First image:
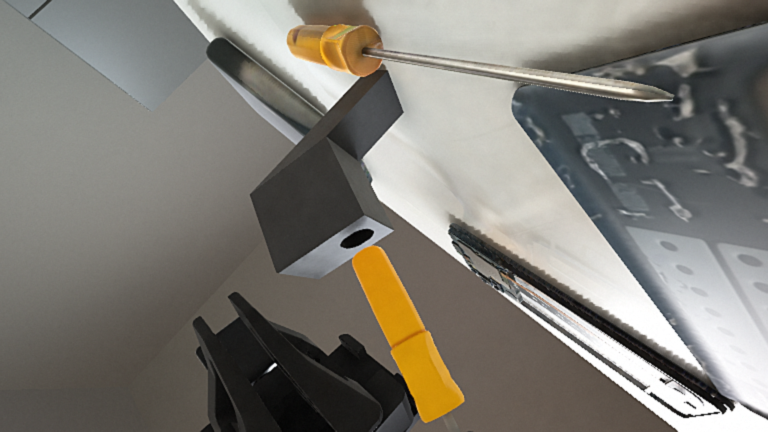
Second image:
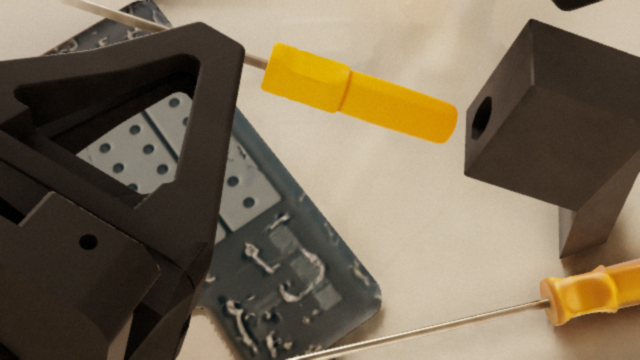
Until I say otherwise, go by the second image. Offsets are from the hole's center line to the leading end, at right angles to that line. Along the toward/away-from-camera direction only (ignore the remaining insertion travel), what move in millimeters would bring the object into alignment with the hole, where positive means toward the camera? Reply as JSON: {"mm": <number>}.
{"mm": -1.6}
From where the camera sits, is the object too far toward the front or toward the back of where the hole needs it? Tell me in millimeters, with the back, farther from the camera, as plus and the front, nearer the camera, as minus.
-1.6 mm
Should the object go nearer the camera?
No
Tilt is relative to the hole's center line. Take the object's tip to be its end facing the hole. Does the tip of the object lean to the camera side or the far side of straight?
It leans to the camera side, by 2°.
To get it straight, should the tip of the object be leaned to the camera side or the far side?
Lean it 2° to the far side.
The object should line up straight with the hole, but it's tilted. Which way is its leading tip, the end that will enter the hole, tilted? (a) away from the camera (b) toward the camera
b
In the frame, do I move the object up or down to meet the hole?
up
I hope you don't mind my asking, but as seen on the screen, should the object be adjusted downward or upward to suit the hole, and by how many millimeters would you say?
Upward, 4.4 mm
